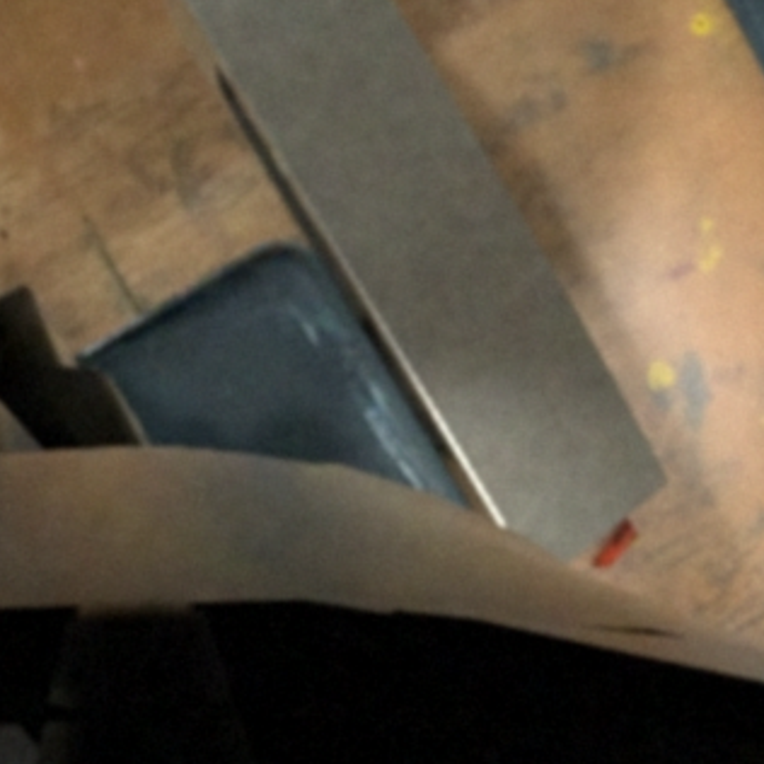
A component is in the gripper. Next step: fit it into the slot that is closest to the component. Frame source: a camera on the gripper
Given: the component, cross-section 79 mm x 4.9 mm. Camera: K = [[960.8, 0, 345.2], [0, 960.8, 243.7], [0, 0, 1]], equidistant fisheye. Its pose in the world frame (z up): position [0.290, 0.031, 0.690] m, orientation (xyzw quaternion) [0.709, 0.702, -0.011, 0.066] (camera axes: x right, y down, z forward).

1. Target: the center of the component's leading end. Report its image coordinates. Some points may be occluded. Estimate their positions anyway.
(411, 414)
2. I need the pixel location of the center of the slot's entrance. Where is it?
(331, 267)
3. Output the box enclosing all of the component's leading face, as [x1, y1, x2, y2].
[311, 249, 508, 568]
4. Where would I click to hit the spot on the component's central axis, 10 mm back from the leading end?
(364, 445)
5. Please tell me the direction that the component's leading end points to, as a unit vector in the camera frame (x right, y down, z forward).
[0.83, -0.51, 0.25]
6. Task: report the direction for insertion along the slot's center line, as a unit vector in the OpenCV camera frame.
[0.82, -0.51, 0.25]
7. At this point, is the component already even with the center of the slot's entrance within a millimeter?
No
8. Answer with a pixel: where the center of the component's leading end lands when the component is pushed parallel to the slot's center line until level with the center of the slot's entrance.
(427, 403)
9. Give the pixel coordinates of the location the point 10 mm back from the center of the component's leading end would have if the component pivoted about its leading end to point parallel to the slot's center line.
(365, 445)
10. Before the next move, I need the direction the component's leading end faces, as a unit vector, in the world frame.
[-0.47, 0.80, -0.38]
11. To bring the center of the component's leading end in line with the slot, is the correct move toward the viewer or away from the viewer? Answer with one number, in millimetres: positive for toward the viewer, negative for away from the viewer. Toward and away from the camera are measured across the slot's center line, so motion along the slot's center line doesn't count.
-5.5
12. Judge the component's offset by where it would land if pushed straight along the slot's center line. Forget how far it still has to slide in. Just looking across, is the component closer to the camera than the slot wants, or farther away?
closer
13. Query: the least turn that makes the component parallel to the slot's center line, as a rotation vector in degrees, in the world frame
[0, 0, 0]
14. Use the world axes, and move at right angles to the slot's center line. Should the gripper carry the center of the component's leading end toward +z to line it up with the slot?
No
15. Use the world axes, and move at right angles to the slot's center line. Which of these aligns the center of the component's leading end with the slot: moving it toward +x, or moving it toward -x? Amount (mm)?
23.5 mm -x
